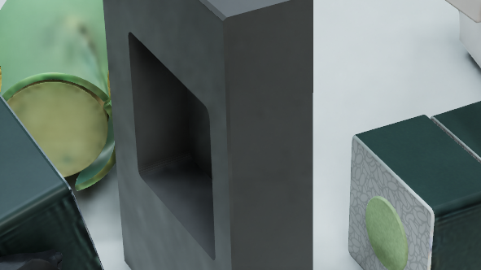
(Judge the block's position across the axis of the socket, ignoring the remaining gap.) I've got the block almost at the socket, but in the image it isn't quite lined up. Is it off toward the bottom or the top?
bottom
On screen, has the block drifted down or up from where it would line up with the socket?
Down
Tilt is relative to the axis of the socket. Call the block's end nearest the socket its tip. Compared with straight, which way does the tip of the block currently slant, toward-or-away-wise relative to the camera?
Toward the camera
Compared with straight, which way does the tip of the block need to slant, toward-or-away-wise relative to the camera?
Away from the camera
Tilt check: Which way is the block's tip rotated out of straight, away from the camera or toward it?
The tip is rotated 8° toward the camera.
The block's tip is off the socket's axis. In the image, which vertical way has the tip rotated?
Up
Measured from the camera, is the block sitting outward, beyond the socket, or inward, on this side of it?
Outward
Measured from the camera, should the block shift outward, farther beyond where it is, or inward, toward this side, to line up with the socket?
Inward
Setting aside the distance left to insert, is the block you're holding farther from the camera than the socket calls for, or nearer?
Farther
